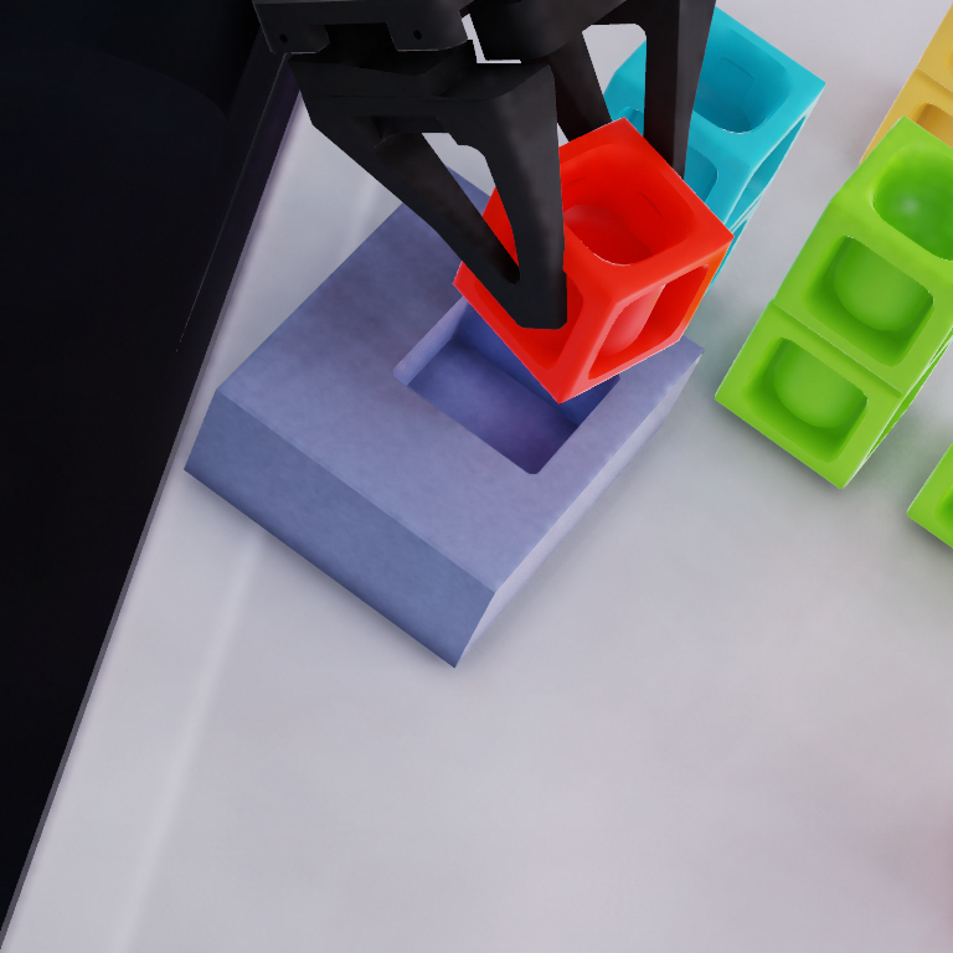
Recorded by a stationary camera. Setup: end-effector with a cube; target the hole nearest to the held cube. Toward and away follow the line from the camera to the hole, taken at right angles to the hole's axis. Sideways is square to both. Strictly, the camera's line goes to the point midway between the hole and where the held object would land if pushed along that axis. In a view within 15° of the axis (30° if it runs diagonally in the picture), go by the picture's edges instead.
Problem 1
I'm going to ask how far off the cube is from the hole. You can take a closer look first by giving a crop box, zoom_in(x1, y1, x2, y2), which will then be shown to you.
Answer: zoom_in(220, 10, 760, 550)
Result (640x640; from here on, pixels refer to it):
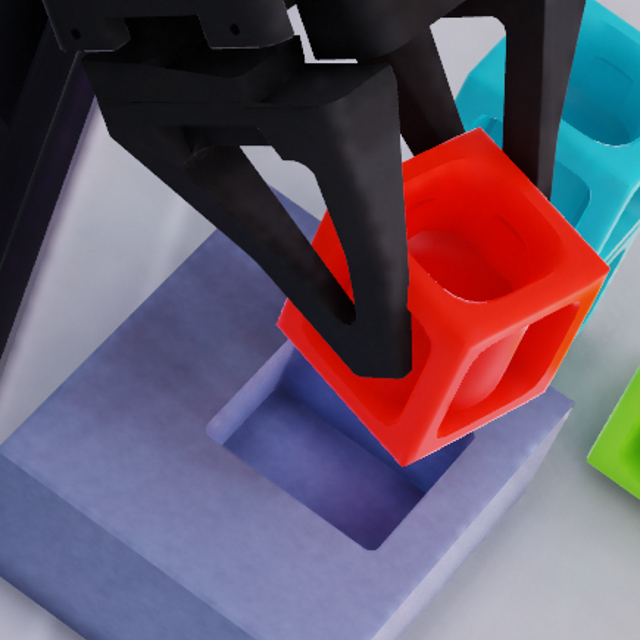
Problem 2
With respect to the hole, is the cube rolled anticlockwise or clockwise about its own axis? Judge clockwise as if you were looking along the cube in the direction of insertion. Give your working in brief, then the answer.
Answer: Across its lower end, its midline runs from [346, 288] to [475, 432]
Matched to the hole, that would run from [327, 302] to [493, 418]
So it's rolled about 17° clockwise
Final answer: Clockwise
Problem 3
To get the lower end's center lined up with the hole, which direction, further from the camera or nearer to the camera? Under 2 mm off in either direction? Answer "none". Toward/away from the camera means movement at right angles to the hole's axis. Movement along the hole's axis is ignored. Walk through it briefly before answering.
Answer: Lower end at [410, 360], hole at [341, 432]
Gap along the axis ≈ 24.2 mm
Pushed straight in, it lands at [375, 426]
Its miss has a component of 20.6 px further from the camera
Scale that way ≈ 3.41 px/mm
Offset = 20.6 / 3.41 = 6.0 mm
Final answer: Nearer
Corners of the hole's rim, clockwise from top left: [311, 314], [478, 434], [372, 554], [201, 430]
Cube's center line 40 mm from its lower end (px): [467, 243]
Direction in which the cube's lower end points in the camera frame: [-0.28, 0.57, 0.77]
